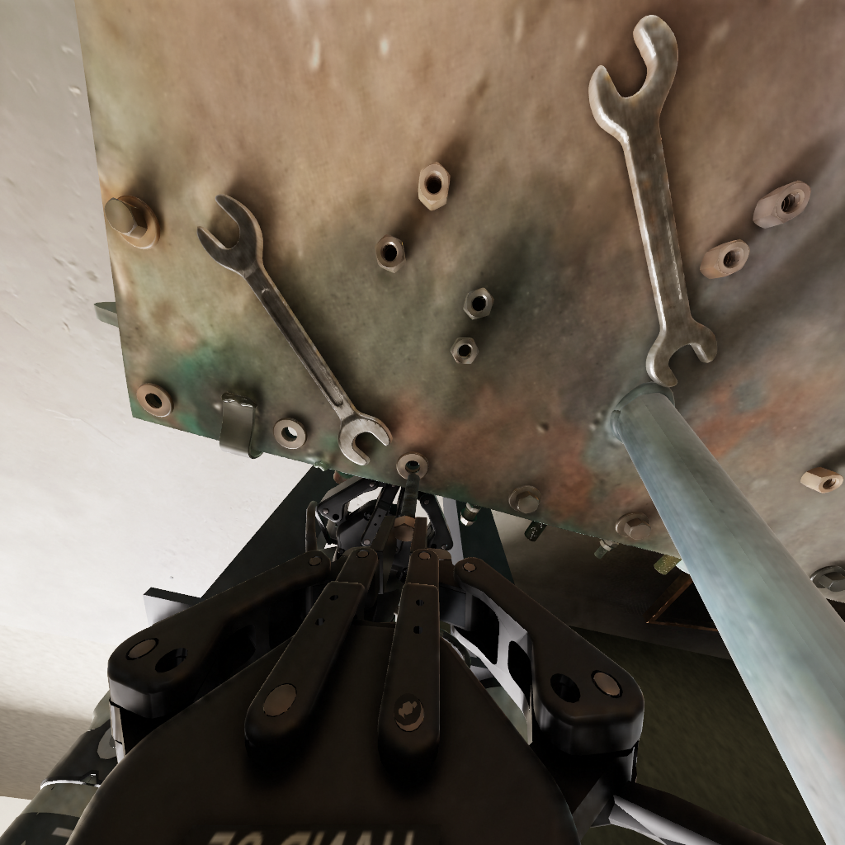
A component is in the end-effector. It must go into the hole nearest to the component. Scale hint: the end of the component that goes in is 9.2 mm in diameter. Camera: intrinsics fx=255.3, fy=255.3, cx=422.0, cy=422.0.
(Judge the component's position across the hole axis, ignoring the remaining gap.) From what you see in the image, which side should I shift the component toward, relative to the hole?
The left
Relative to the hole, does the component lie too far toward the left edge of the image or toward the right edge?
It lies too far toward the right edge.
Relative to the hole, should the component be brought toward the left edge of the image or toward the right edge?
It should be brought toward the left edge.
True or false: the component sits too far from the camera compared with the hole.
True
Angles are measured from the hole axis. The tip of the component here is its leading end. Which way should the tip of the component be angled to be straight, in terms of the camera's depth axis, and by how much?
Away from the camera, 10°
